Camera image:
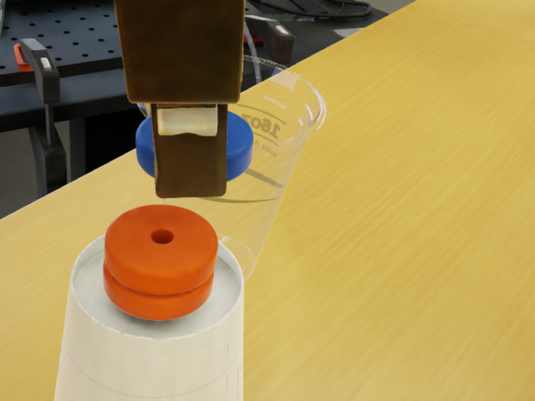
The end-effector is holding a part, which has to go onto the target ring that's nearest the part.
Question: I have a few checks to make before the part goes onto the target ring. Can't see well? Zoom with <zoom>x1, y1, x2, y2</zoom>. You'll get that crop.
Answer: <zoom>30, 90, 280, 340</zoom>
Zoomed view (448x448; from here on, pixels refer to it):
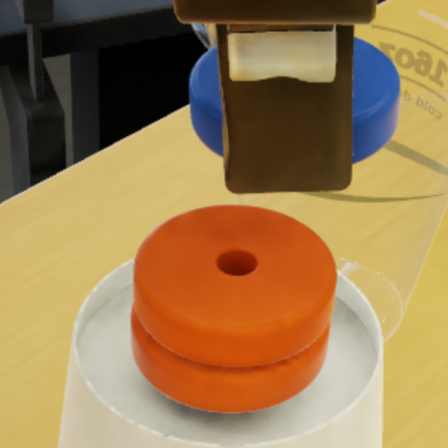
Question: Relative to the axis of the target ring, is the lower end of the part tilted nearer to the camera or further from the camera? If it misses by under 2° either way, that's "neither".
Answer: neither
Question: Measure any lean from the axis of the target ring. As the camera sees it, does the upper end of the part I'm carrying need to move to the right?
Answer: Yes
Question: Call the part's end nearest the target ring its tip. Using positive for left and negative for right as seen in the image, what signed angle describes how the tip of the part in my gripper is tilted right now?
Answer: -5°
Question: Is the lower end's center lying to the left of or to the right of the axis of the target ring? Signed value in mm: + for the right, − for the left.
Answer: 8.7
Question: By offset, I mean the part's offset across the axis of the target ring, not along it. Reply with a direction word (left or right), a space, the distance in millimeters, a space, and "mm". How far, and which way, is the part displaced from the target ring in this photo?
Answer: right 8.7 mm
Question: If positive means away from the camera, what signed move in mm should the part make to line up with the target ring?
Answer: -10.7 mm
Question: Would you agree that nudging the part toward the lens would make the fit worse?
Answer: No
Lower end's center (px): [295, 120]
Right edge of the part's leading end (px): [398, 121]
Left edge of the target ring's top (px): [135, 254]
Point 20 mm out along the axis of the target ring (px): [242, 173]
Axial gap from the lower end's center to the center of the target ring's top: 25.1 mm
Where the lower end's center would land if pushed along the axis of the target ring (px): [286, 229]
